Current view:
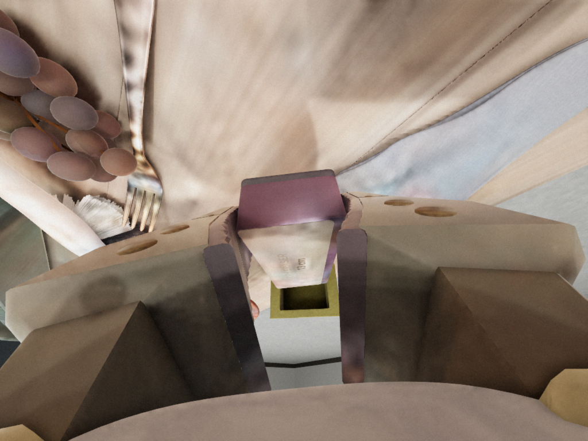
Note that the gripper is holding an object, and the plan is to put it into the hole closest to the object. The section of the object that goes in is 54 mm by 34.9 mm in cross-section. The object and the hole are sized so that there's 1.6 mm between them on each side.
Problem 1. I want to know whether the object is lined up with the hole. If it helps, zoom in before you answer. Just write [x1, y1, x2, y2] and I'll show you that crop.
[210, 170, 410, 370]
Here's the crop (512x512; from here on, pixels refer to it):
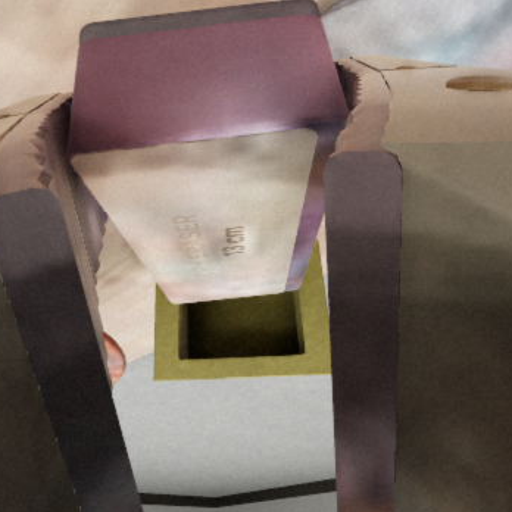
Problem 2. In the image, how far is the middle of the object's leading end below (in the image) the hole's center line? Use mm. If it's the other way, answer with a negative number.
-20.2
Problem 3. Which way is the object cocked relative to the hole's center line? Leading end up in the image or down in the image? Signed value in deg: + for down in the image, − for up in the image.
6
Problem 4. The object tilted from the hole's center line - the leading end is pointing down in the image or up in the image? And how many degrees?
Down, 6 deg
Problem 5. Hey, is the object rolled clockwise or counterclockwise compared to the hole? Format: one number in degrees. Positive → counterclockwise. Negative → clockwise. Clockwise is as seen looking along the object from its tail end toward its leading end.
3
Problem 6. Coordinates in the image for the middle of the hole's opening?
(239, 312)
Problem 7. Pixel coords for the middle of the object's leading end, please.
(231, 257)
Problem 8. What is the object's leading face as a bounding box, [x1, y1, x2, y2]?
[170, 213, 297, 304]
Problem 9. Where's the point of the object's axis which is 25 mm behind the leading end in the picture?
(228, 238)
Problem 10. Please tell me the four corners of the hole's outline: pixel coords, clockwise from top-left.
(178, 272), (296, 267), (306, 355), (178, 360)
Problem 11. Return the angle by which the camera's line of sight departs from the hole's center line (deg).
5 deg
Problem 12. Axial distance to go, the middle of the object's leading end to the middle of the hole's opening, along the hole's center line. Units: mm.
Unclear when looking along the axis: roughly 13 to 37 mm. A look from the side would settle it.
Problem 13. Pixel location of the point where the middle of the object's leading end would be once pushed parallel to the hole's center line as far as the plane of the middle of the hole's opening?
(233, 267)
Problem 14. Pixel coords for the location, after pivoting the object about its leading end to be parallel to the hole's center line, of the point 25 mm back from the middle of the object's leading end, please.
(228, 244)
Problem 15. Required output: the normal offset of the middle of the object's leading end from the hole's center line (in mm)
20.3 mm
